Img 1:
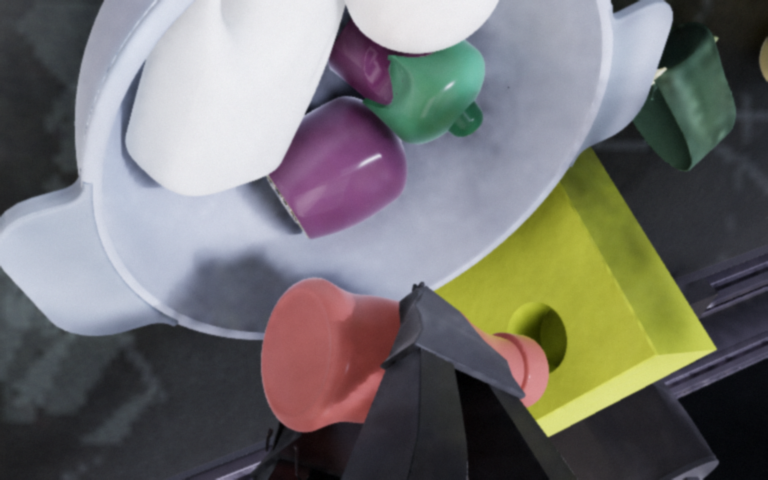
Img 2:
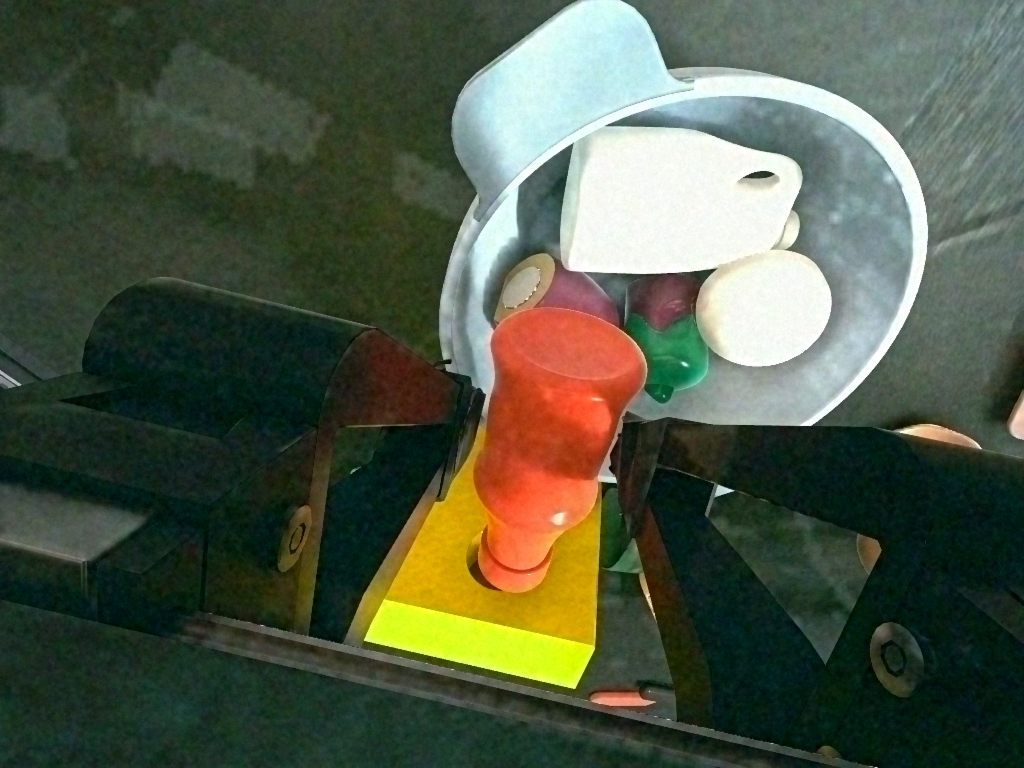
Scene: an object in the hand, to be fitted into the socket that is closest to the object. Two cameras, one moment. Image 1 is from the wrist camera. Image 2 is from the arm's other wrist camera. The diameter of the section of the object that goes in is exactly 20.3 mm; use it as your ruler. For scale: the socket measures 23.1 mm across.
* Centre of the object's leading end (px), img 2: (512, 561)
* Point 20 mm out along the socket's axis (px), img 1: (493, 340)
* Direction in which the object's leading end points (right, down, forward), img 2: [-0.16, 0.80, 0.58]
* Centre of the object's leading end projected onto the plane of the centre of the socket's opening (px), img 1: (562, 367)
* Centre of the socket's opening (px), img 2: (500, 557)
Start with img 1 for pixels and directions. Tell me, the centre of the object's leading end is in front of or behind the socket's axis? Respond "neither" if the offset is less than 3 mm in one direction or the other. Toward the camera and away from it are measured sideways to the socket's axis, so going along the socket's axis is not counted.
In front
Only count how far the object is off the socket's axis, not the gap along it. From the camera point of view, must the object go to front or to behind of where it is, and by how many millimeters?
To behind, 8.8 mm
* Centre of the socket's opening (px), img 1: (535, 338)
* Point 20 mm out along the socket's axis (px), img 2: (504, 523)
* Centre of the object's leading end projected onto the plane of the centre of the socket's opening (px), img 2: (507, 594)
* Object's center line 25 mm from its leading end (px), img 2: (527, 505)
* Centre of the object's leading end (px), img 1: (520, 371)
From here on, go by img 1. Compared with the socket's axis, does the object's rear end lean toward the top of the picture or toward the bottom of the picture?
Up
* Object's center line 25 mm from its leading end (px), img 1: (460, 366)
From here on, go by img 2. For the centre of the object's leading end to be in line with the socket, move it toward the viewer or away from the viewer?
Away
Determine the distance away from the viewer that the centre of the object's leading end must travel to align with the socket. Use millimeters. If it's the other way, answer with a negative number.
+12.2
